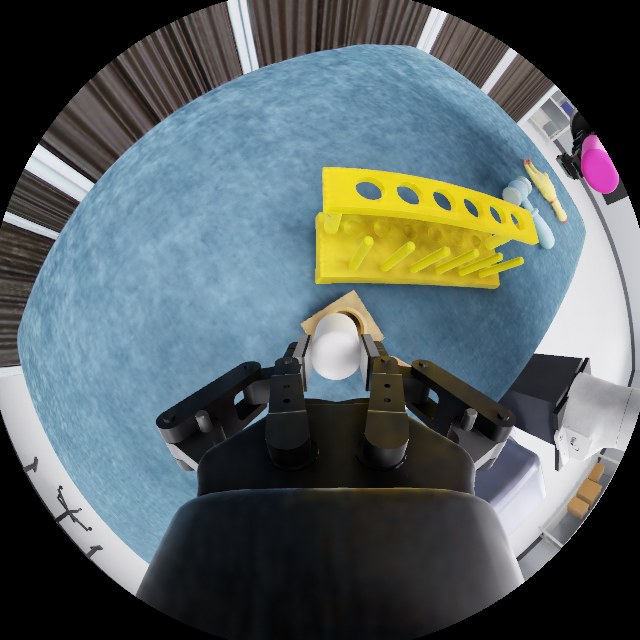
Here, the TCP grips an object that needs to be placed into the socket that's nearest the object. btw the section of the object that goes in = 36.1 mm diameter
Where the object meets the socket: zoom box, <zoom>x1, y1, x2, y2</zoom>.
<zoom>260, 290, 360, 390</zoom>
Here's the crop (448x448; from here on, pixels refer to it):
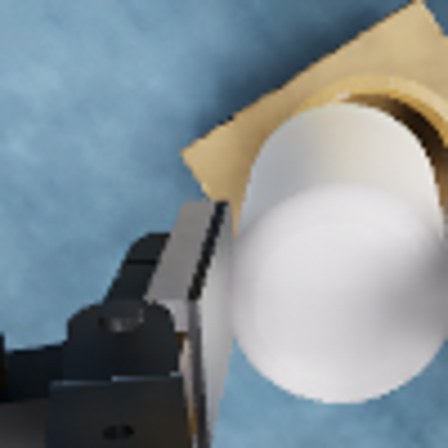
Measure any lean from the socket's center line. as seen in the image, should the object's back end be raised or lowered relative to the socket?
it should be raised.
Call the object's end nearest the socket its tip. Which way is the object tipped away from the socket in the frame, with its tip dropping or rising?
rising
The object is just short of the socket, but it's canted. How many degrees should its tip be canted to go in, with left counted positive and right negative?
+4.6°
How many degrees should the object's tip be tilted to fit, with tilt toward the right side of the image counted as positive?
-4.6°
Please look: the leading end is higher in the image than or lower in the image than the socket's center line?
Lower
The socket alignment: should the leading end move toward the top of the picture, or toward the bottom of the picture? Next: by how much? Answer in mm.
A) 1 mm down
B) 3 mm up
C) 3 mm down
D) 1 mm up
B
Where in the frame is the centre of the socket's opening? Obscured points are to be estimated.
(376, 181)
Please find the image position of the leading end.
(341, 195)
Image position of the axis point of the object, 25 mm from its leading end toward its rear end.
(343, 232)
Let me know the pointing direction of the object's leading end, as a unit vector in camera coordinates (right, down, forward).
[0.06, -0.19, 0.98]
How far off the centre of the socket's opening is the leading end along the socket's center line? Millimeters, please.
Hard to tell from nearly end-on: probably 0 to 19 mm. A side view would settle it.
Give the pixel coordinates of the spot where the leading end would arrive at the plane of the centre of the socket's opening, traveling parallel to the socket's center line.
(339, 195)
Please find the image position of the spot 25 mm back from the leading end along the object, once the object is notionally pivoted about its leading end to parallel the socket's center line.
(355, 199)
